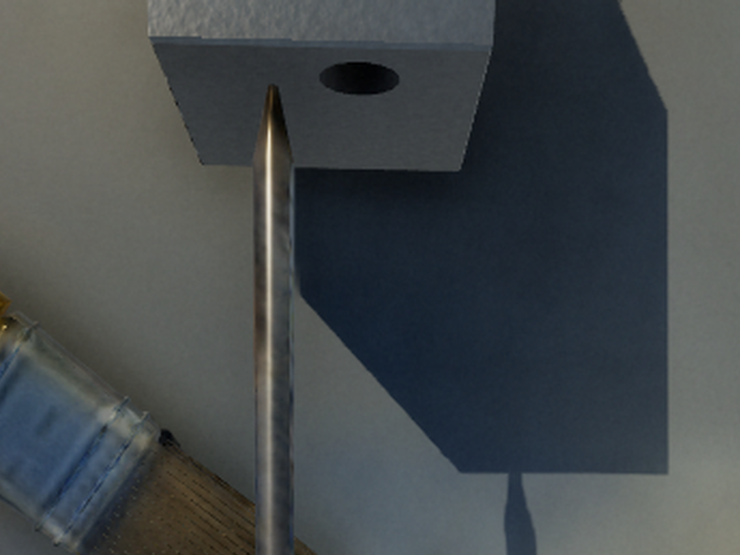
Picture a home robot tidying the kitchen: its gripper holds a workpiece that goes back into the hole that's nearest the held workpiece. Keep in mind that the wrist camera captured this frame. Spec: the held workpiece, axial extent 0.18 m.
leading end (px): [273, 86]
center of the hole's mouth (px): [359, 79]
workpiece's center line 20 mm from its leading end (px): [272, 280]
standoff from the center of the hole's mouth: 2.1 mm
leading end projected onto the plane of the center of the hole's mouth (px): [273, 65]
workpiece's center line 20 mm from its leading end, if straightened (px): [272, 281]
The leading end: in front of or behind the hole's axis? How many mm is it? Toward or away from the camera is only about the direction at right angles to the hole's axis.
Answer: 2.8 mm in front
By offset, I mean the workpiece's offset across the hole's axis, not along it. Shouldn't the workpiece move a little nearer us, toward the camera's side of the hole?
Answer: No
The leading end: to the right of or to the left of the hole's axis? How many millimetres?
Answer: 9.6 mm left
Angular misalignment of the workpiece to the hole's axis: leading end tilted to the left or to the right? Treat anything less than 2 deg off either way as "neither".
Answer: neither
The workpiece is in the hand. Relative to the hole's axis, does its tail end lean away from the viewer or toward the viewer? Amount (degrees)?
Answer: 1 deg toward
